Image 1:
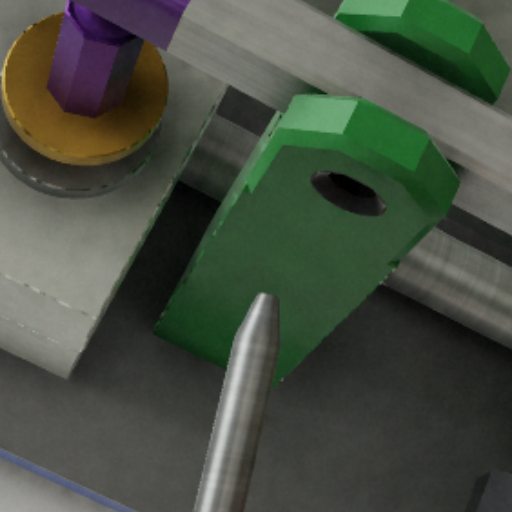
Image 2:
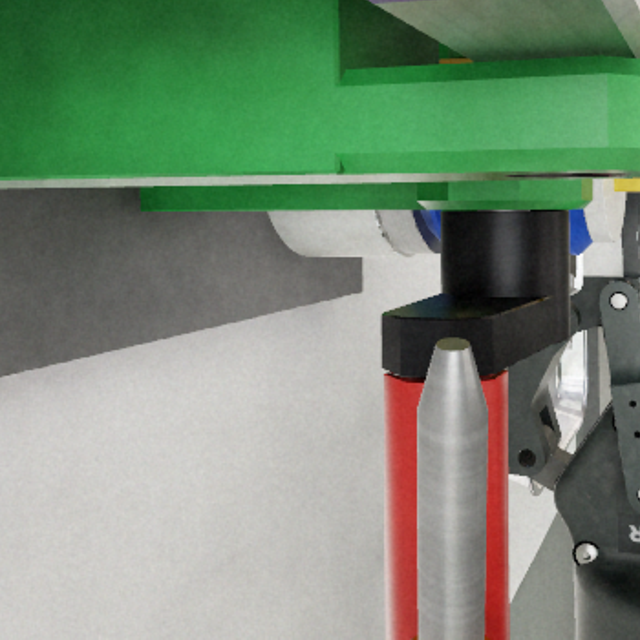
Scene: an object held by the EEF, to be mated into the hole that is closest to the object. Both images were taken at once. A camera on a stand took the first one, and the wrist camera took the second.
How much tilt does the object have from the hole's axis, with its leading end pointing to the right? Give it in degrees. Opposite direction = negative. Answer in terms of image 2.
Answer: 1

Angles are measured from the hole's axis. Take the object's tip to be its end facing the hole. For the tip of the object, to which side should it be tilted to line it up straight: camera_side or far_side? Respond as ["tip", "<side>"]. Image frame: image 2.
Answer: ["tip", "far_side"]

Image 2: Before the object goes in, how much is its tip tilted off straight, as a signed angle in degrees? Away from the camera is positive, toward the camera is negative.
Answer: -15°
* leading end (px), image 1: (268, 296)
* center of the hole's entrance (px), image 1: (348, 193)
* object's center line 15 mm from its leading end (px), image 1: (241, 411)
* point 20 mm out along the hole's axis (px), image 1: (281, 329)
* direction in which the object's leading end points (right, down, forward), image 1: [0.15, -0.92, 0.37]
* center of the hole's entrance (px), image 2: (567, 175)
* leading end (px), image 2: (452, 344)
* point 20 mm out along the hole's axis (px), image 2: (569, 418)
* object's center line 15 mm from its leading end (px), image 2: (452, 505)
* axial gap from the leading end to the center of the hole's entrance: 13.9 mm
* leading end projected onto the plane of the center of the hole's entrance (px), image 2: (452, 175)
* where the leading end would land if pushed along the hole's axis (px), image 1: (313, 206)

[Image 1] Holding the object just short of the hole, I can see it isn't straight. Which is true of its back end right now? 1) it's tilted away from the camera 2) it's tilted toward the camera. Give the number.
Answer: 1
